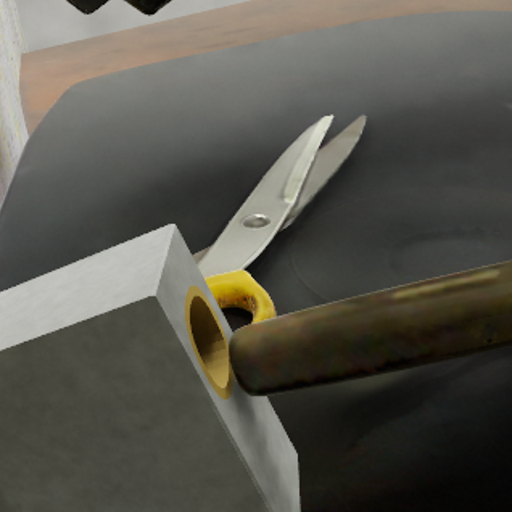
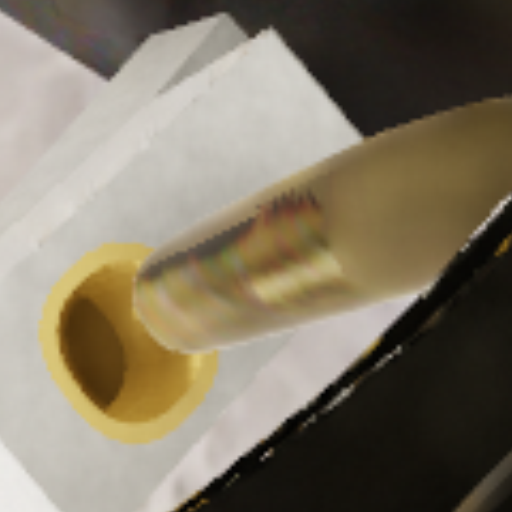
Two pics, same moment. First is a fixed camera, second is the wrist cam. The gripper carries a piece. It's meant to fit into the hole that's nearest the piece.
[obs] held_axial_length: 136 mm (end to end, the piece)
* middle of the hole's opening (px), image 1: [209, 340]
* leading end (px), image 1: [235, 364]
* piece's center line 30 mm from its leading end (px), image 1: [422, 322]
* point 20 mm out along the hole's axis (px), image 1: [326, 302]
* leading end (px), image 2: [174, 298]
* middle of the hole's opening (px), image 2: [131, 340]
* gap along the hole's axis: 1.8 mm
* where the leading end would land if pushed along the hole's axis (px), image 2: [168, 300]
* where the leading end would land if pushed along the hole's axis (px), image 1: [225, 367]
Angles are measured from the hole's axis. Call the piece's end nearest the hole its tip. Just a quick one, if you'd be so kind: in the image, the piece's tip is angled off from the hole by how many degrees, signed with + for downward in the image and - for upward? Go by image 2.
+1.6°
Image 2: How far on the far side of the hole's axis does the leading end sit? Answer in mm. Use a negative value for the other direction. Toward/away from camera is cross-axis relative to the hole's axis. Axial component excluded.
+5.1
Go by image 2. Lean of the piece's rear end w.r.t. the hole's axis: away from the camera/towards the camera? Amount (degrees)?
away, 4.2 degrees
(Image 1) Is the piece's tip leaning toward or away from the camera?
It's leaning toward the camera.
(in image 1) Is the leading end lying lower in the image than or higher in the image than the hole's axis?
lower
